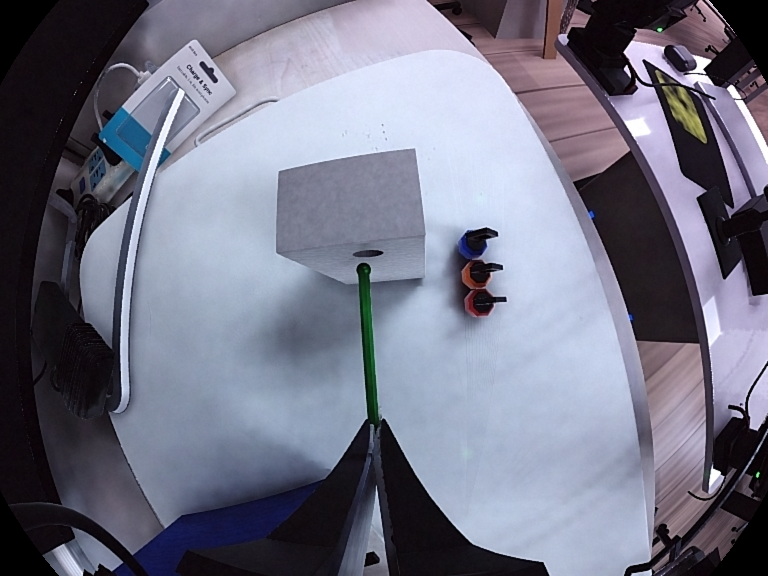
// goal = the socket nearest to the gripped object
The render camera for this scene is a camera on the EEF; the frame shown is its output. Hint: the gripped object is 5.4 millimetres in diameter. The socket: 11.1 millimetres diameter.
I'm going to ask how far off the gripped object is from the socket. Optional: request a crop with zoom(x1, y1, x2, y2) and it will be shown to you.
zoom(310, 240, 440, 370)
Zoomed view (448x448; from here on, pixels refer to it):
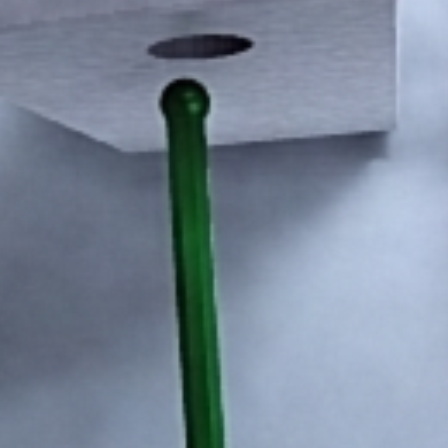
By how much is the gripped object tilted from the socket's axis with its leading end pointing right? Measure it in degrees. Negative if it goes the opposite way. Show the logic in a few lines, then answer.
Leading end at (183, 78)
30 mm back along its center line: (200, 363)
If it were straight, that would be at (202, 362)
The difference has a component of 2.1 px left
At about 9.62 px/mm, that's 2.1 / 9.62 = 0.2 mm
Its back end leans asin(0.2 / 30) = 0° that way
Answer: 0
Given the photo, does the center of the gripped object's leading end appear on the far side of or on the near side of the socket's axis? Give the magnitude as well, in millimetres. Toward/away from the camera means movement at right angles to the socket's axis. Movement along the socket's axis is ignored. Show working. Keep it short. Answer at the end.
Leading end at (183, 78), socket at (199, 47)
Gap along the axis ≈ 2.3 mm
Pushed straight in, it lands at (182, 57)
Its miss has a component of 8.1 px to the far side
Scale that way ≈ 2.1 px/mm
Offset = 8.1 / 2.1 = 3.9 mm
Answer: Far side, 3.9 mm
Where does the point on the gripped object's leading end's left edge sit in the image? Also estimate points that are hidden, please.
(160, 79)
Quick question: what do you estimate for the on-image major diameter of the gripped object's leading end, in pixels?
45 px
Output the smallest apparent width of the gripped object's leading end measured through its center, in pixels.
9 px
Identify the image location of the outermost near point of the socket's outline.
(199, 35)
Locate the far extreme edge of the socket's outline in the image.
(200, 59)
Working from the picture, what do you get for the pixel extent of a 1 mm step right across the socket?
9.7
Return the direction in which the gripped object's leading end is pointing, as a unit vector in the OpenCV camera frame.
[-0.06, -0.99, 0.12]
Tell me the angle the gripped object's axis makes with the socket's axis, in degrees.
1 degree
